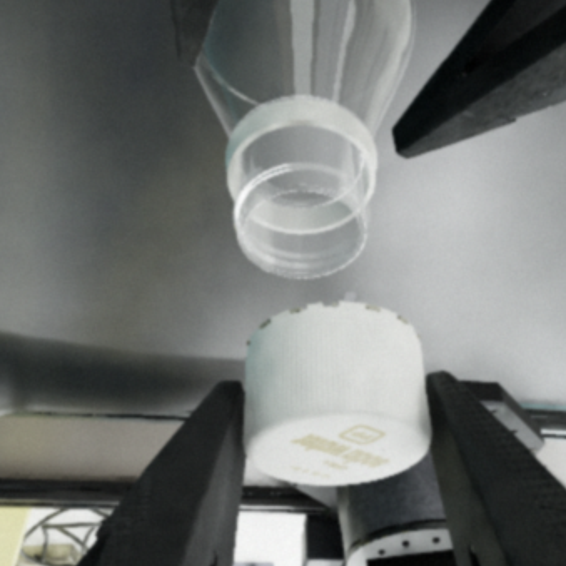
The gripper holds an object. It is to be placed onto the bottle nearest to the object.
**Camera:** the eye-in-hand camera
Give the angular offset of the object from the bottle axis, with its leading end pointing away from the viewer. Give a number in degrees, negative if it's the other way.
-5

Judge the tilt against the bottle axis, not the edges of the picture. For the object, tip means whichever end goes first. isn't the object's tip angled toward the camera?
yes

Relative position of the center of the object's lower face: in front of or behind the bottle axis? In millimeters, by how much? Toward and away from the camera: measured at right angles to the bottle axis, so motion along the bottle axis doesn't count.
behind, 9.1 mm

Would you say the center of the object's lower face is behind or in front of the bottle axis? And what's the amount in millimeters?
behind, 9.1 mm

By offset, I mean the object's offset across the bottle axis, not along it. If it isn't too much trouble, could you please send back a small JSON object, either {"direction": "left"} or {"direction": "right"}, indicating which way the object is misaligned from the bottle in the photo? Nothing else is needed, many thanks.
{"direction": "right"}

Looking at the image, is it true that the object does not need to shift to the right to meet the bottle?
Yes

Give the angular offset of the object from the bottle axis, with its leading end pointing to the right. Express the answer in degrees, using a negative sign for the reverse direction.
0

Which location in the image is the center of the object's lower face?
[333, 350]

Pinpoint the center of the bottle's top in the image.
[302, 235]

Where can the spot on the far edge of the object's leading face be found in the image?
[333, 391]

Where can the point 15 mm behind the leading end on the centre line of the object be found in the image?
[337, 433]

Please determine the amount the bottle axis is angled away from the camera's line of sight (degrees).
45°

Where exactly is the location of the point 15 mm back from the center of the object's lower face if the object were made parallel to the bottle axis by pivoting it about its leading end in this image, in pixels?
[337, 429]

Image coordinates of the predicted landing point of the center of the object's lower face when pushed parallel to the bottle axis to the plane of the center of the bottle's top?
[329, 267]
